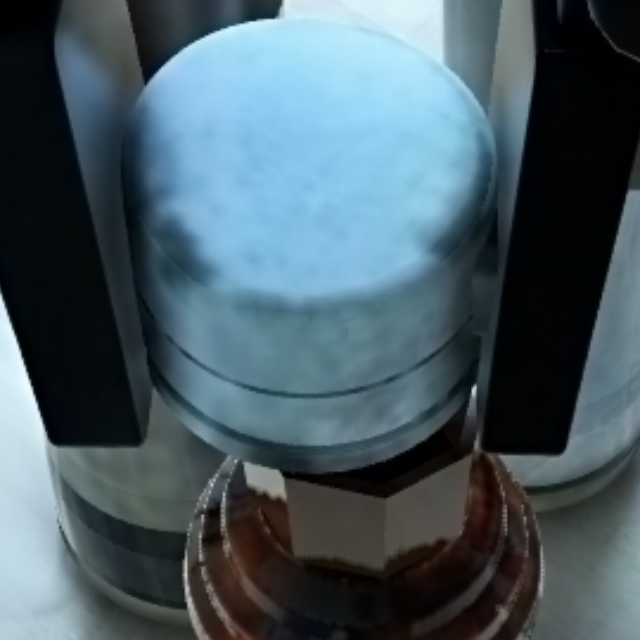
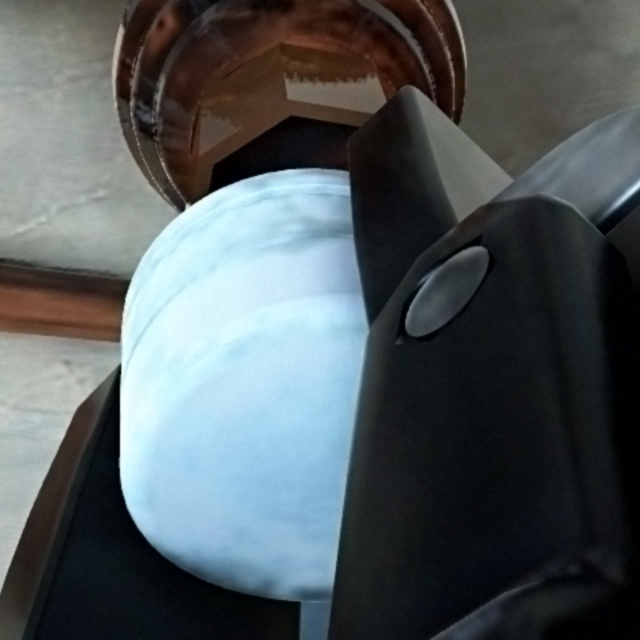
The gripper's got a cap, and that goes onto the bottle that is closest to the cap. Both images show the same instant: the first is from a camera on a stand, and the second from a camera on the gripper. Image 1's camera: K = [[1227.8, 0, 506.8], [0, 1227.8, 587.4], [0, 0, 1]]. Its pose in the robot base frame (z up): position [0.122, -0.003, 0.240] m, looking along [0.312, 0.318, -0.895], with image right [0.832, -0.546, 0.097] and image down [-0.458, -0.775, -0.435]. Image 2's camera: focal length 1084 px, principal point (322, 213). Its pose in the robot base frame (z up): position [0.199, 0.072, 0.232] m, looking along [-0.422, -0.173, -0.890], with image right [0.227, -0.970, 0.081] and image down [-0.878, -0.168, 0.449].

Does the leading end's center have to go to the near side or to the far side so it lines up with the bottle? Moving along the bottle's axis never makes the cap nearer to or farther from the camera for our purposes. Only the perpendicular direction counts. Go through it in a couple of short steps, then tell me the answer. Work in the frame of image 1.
Image 1: leading end at (317, 324), bottle at (364, 387)
Image 2: leading end at (302, 322), bottle at (313, 222)
Let g be the gap along the axis, d the offset away from image 1's camera, and s the offset to the right in image 1
s ≈ -3.9 mm
In image 1 it looks 5.3 mm out along the axis: 0.57 g + 0.82 d + 0.02 s = 5.3
In image 2 it looks 8.1 mm out along the axis: 0.46 g - 0.67 d - 0.58 s = 8.1
Solving: g = 11.1 mm, d = -1.1 mm
Answer: far side

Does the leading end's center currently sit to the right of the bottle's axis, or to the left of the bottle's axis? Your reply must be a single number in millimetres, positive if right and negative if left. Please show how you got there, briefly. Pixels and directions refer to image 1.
Leading end at (317, 324), bottle at (364, 387)
Gap along the axis ≈ 11.0 mm
Pushed straight on, it lands at (322, 397)
Its miss has a component of 42.3 px left
Scale that way ≈ 10.71 px/mm
Offset = 42.3 / 10.71 = 3.9 mm
Answer: -3.9

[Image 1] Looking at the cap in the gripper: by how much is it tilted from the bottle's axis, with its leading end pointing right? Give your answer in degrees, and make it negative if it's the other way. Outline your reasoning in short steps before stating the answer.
Leading end at (317, 324)
20 mm back along its center line: (309, 156)
If it were straight, that would be at (305, 147)
The difference has a component of 4.1 px right
At about 14.25 px/mm, that's 4.1 / 14.25 = 0.3 mm
Its back end leans asin(0.3 / 20) = 1° that way, so its leading end points left
Answer: -1

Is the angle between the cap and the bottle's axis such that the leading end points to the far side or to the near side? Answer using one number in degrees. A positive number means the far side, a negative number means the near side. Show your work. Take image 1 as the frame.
If it were straight, the cap would be seen about 38° from end-on
It's seen about 36° from end-on
Its back end leans 38 - 36 = 2° to the near side, so its leading end points to the far side
Answer: 2
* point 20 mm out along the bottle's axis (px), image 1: (362, 241)
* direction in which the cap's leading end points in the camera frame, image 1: [-0.11, 0.40, 0.91]
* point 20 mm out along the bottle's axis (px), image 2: (333, 344)
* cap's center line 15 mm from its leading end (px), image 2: (324, 436)
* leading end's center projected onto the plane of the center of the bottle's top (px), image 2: (294, 258)

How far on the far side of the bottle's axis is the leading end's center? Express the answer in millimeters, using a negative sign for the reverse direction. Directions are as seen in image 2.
3.5

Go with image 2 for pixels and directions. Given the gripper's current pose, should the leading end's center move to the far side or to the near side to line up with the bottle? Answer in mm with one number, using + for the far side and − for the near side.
-3.5
